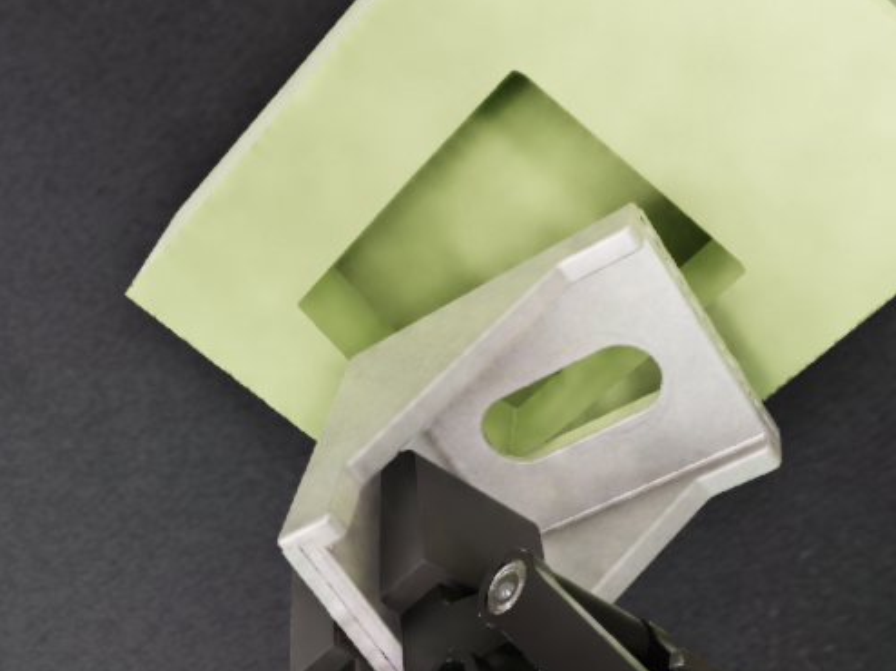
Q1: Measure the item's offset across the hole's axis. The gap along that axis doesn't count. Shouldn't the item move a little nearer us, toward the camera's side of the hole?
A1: Yes
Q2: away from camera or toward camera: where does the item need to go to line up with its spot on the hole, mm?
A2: toward camera, 10 mm
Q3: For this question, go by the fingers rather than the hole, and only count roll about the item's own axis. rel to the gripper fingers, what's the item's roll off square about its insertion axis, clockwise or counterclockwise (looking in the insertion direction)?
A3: clockwise
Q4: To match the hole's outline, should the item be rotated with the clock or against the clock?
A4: against
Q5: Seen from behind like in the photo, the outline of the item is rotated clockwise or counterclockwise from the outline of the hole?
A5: clockwise
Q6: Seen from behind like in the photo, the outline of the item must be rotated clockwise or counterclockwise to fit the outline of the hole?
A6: counterclockwise
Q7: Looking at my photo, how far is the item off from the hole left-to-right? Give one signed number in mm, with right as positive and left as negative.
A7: +7 mm
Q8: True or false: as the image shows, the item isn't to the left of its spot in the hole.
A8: True
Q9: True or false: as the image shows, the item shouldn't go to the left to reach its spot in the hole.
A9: False
